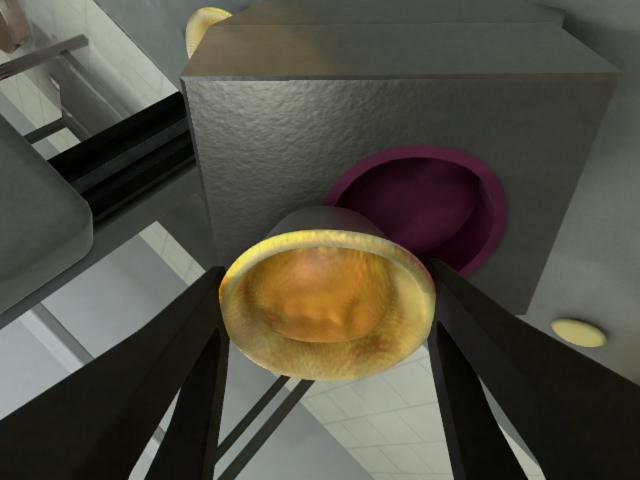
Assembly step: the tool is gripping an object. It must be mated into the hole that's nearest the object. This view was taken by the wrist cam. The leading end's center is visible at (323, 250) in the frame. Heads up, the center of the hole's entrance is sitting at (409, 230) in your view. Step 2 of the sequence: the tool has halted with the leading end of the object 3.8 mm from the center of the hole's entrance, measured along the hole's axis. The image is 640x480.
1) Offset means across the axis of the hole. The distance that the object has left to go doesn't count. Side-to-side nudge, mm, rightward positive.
23.5 mm
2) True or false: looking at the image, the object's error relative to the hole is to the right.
False
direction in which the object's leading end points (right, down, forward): [-0.02, -0.65, 0.76]
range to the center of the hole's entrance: 13.1 cm
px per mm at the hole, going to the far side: 2.9
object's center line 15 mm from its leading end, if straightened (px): (324, 290)
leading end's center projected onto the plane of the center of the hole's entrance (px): (323, 241)
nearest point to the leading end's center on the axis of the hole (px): (411, 239)
